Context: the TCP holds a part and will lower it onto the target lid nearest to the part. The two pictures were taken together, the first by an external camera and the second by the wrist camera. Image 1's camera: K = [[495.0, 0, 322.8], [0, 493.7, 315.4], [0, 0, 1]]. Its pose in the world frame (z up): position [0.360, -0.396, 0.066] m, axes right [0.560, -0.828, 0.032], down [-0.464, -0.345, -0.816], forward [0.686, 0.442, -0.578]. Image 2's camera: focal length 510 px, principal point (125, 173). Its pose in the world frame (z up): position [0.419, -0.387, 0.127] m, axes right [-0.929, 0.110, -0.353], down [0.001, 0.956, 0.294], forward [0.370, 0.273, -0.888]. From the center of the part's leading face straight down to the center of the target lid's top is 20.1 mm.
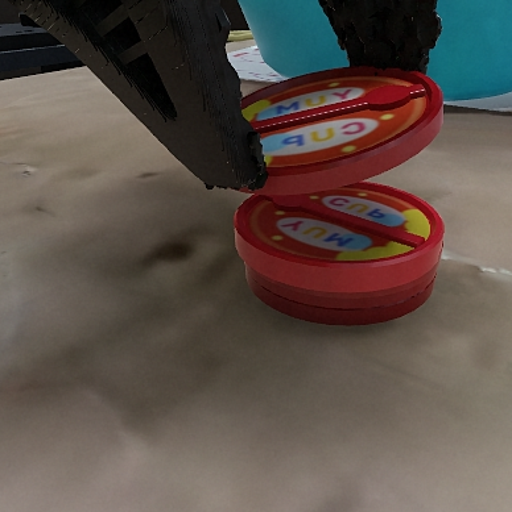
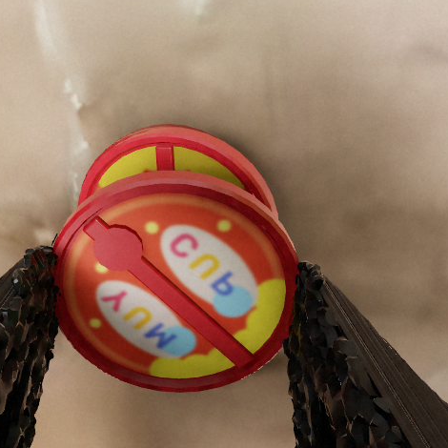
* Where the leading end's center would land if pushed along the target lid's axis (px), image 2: (195, 243)
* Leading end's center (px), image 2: (171, 284)
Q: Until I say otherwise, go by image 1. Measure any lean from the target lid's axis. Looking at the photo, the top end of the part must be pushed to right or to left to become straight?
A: right
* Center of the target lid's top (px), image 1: (339, 214)
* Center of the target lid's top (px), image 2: (169, 234)
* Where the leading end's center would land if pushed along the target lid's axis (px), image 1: (318, 220)
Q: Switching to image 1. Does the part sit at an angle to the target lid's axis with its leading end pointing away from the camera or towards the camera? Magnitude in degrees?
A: Away, 8.4°
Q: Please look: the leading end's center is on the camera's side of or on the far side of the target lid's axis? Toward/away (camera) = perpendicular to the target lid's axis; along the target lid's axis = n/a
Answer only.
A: Camera's side
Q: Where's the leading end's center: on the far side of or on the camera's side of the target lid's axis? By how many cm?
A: Camera's side, 0.43 cm
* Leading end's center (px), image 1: (320, 131)
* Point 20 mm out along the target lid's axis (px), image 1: (344, 127)
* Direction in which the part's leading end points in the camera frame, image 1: [0.19, 0.71, 0.67]
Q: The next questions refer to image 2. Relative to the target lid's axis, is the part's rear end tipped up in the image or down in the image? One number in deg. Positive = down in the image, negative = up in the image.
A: 4.4
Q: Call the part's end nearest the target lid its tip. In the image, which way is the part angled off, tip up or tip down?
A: Tip up
